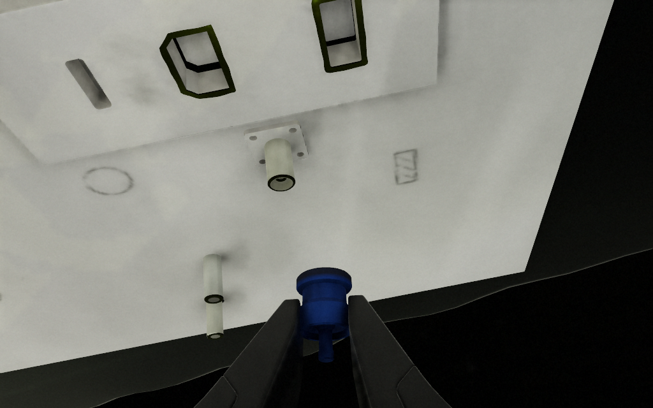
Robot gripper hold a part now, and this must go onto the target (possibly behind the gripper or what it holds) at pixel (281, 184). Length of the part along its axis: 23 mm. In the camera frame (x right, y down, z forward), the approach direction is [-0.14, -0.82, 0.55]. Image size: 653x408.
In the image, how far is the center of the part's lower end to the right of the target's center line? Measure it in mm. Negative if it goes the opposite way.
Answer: 8.2

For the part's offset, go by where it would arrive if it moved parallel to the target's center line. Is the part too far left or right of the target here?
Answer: right

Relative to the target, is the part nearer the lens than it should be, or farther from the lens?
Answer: Nearer

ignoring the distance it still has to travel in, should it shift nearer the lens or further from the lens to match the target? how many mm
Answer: further from the lens, 3.7 mm

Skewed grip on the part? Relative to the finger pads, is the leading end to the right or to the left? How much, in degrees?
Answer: 0°

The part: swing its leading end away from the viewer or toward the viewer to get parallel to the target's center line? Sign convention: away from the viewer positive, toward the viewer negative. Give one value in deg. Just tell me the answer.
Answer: 1

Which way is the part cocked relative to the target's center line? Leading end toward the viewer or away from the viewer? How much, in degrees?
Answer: 1° toward

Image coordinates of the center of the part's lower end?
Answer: x=323, y=277

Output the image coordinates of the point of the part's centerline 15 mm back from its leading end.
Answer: x=325, y=331

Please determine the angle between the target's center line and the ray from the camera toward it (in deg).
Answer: 54

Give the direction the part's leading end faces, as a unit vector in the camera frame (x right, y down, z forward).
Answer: [-0.02, -0.84, 0.54]

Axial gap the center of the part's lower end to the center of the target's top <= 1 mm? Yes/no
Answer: no

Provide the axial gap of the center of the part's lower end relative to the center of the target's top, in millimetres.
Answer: 35.6

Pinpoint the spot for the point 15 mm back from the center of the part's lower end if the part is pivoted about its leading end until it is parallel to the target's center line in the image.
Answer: x=332, y=330

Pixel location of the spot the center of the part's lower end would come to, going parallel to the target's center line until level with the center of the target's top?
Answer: x=307, y=173
